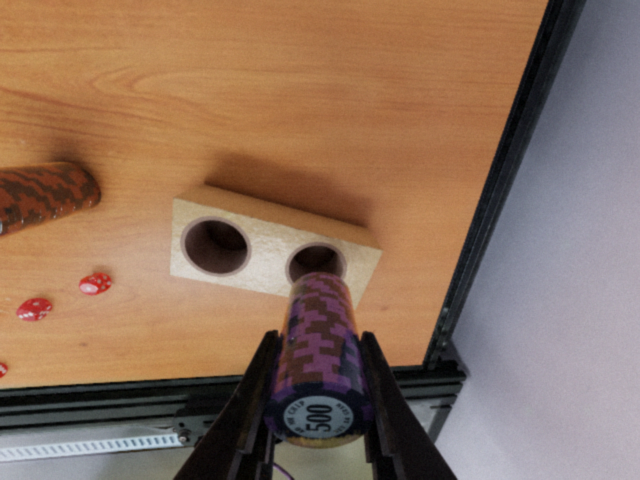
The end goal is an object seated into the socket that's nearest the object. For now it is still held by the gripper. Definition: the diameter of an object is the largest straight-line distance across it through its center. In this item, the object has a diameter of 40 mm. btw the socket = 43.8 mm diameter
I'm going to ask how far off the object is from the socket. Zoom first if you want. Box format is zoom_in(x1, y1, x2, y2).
zoom_in(190, 180, 490, 480)
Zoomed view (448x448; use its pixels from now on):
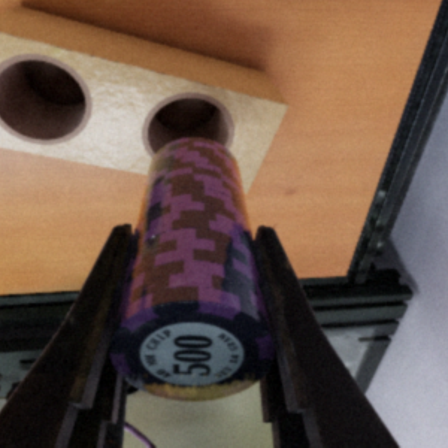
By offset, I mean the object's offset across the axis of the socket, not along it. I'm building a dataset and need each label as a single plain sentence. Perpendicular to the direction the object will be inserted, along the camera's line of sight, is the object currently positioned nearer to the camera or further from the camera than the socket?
It is positioned nearer to the camera.
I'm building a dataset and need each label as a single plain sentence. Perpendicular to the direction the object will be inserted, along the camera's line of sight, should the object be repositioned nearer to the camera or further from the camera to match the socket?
It should be repositioned further from the camera.
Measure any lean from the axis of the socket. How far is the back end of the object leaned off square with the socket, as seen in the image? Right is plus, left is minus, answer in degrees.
-5°
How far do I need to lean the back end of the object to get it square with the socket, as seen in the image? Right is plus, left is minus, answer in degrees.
5°
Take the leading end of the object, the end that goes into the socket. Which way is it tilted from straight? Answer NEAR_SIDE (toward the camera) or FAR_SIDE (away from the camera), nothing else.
FAR_SIDE
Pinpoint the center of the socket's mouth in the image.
[188, 134]
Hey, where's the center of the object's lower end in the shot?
[194, 176]
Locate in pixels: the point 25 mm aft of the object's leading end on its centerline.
[193, 219]
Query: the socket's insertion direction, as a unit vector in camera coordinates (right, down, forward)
[-0.09, -0.41, 0.91]
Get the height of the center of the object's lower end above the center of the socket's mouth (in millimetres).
36.9
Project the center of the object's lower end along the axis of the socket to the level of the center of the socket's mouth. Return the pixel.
[188, 131]
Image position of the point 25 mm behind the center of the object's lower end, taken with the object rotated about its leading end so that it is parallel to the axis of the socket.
[200, 221]
